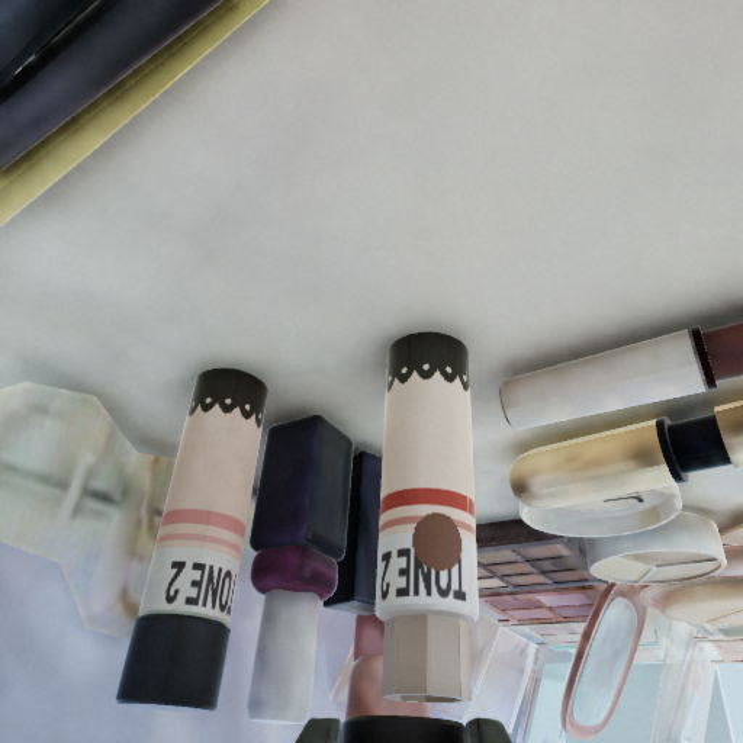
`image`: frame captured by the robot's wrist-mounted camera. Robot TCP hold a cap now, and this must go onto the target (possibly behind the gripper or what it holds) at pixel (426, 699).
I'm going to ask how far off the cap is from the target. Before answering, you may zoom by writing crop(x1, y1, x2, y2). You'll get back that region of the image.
crop(310, 523, 530, 743)
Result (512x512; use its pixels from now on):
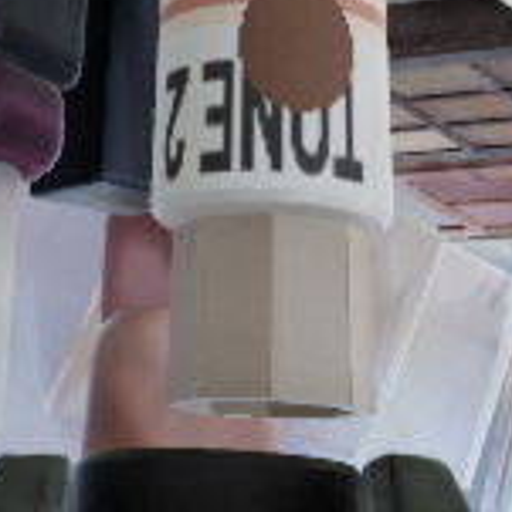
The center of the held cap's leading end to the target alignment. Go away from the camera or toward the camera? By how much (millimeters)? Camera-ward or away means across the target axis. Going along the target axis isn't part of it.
Hard to tell from this view: somewhere between 0.0 mm and 11.0 mm away. I'd look again from closer, or from another side.
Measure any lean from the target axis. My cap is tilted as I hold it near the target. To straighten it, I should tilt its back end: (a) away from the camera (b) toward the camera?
a
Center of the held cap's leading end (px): (219, 463)
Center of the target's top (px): (270, 410)
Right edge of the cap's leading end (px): (367, 469)
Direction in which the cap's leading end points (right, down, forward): [0.04, -0.82, 0.57]
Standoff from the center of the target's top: 4.0 mm
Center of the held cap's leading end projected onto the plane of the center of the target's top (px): (221, 397)
